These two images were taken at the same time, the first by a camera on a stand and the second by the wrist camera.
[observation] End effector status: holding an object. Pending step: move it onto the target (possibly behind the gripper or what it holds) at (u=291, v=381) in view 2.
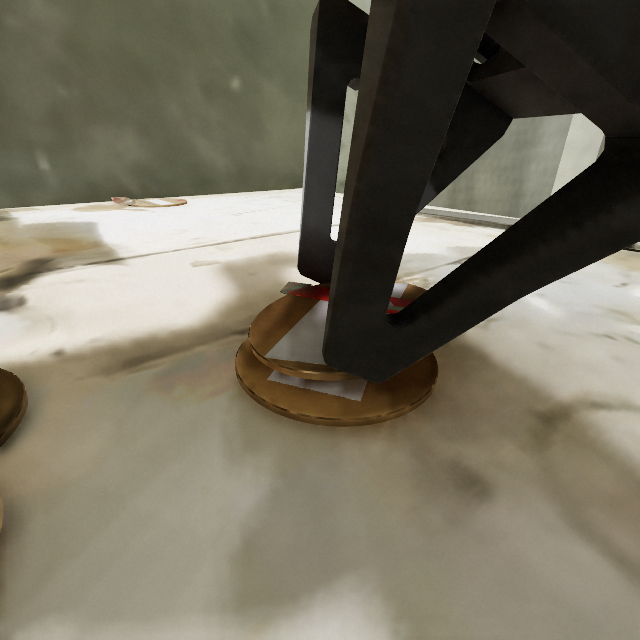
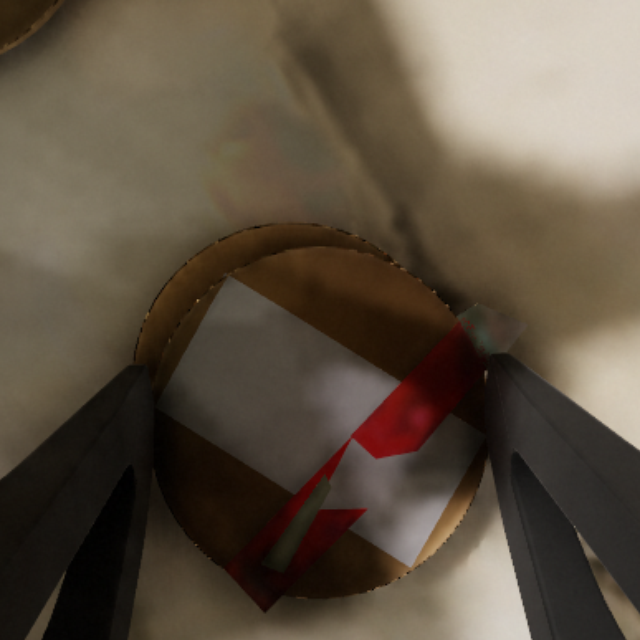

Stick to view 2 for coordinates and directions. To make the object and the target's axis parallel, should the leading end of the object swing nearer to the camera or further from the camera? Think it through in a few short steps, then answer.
If it were straight, the object would be seen about 20° from end-on
It's seen about 12° from end-on
Its rear end leans 20 - 12 = 8° nearer to the camera, so its leading end points further from the camera
So: nearer
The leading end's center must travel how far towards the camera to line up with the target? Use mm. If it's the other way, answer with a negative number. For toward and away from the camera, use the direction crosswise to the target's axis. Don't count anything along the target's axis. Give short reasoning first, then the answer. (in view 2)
View 2: leading end at x=320, y=415, target at x=291, y=381
View 1: leading end at x=346, y=321, target at x=335, y=352
Let g be the gap along the axis, d the offset away from view 2's camera, and s the offset to the right in view 2
s ≈ 4.4 mm
In view 2 it looks 5.6 mm out along the axis: 0.3 g + 0.95 d - 0.06 s = 5.6
In view 1 it looks 9.0 mm out along the axis: 0.86 g + 0.12 d + 0.49 s = 9.0
Solving: g = 7.4 mm, d = 3.8 mm
So: 3.8
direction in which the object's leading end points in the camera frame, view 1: [0.13, 0.88, 0.45]
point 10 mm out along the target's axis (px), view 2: x=292, y=400
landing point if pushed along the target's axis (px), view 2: x=318, y=400
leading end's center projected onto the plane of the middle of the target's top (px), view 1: x=345, y=343
